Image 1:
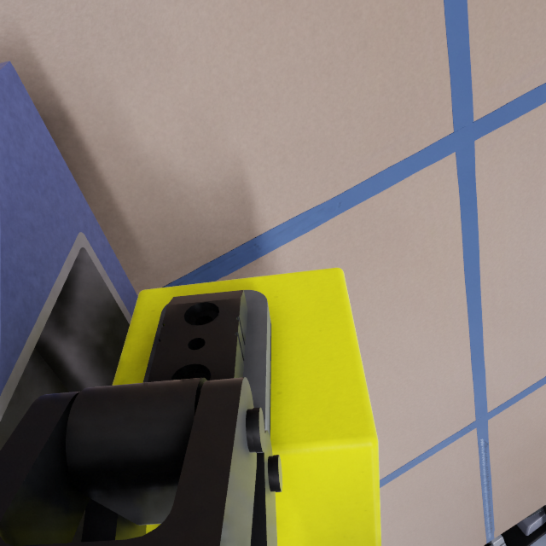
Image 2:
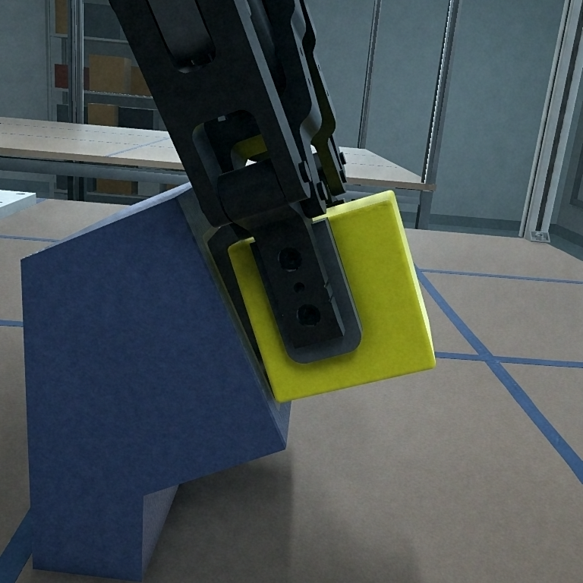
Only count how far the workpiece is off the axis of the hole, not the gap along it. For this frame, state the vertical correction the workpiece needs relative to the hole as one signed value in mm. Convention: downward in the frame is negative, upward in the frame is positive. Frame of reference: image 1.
+4.3 mm
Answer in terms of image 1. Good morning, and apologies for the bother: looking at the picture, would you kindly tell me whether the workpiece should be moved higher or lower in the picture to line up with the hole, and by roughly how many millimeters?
Higher, by 4.3 mm
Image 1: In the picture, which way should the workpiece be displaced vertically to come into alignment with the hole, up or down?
Up
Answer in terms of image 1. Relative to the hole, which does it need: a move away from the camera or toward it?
toward
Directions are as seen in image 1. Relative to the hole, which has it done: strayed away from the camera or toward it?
away
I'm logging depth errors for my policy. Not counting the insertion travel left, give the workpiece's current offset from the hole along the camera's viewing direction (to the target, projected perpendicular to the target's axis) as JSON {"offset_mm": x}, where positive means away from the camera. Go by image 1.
{"offset_mm": 9.9}
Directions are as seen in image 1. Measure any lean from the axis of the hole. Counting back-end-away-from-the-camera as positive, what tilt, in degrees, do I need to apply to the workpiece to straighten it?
-6.8 degrees
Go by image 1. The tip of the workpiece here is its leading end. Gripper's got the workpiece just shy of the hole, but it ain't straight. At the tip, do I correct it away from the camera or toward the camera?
Away
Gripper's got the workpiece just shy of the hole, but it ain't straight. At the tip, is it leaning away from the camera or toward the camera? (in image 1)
Toward
